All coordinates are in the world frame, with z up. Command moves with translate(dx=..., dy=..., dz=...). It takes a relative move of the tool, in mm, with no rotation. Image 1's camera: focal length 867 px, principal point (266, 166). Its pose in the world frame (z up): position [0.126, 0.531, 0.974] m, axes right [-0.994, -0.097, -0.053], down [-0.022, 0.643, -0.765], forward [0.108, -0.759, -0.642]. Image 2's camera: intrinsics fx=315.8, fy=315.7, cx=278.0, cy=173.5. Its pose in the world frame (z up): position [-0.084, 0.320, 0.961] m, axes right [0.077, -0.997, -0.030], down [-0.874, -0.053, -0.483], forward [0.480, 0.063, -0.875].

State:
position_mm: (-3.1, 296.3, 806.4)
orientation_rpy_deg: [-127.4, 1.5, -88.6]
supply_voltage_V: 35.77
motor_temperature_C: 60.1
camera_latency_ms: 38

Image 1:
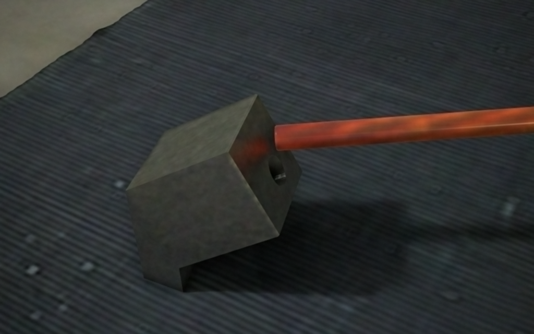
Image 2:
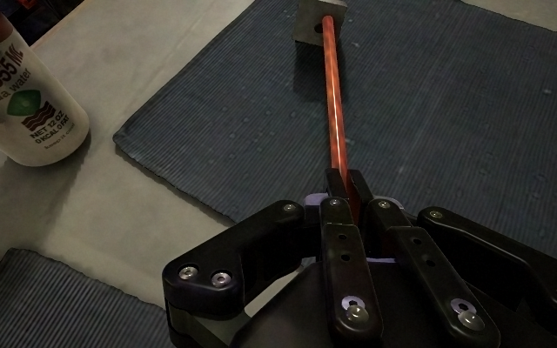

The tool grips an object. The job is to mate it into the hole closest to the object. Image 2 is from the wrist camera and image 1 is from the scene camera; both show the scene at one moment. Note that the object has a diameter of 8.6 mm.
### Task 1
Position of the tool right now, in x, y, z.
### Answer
(-3.1, 296.3, 806.4)
